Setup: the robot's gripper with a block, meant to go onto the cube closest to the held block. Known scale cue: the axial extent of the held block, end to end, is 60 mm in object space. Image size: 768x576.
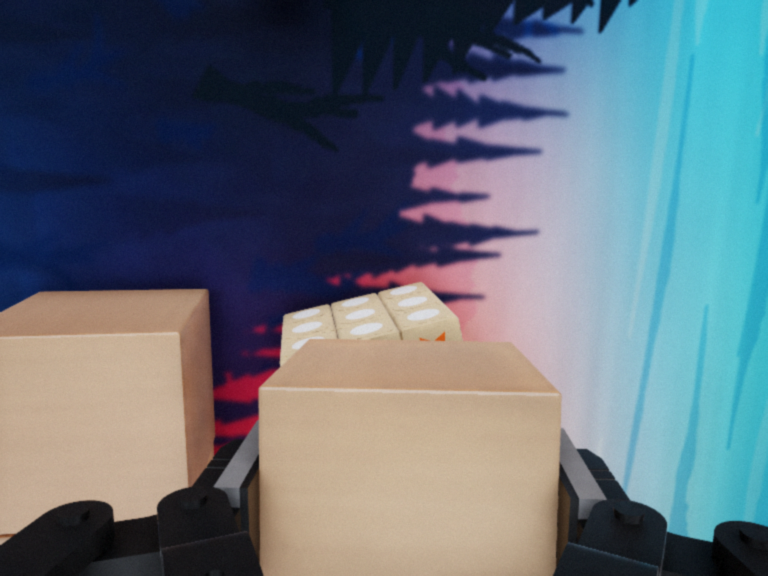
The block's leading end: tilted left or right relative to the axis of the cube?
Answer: right
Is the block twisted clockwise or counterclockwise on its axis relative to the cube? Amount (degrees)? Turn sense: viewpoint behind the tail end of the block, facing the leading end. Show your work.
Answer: Across its leading end, its midline runs from (308,437) to (510,442)
Matched to the cube, that would run from (310,460) to (508,419)
So it's rolled about 13° clockwise
Answer: 13° clockwise
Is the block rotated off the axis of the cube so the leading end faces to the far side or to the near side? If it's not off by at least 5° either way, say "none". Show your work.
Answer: Leading end at (408,440)
50 mm back along its center line: (407,514)
If it were straight, that would be at (449,541)
The difference has a component of 37.0 px to the near side
At about 4.07 px/mm, that's 37.0 / 4.07 = 9.1 mm
Its tail end leans asin(9.1 / 50) = 10° that way, so its leading end points to the far side
Answer: far side
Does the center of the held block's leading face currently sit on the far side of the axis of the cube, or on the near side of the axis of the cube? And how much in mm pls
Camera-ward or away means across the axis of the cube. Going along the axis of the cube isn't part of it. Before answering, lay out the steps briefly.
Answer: Leading end at (408,440), cube at (389,422)
Gap along the axis ≈ 10.8 mm
Pushed straight on, it lands at (402,424)
Its miss has a component of 7.3 px to the far side
Scale that way ≈ 2.96 px/mm
Offset = 7.3 / 2.96 = 2.5 mm
Answer: 2.5 mm to the far side
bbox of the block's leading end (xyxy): [308, 338, 513, 540]
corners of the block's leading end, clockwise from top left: (308,338), (513,341), (507,540), (308,534)
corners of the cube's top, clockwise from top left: (277,361), (459,315), (490,477), (322,524)
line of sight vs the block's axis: 18°
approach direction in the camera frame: [-0.14, -0.20, 0.97]
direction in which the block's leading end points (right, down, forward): [0.05, -0.08, 1.00]
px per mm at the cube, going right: 3.2
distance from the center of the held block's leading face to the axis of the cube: 4.3 mm
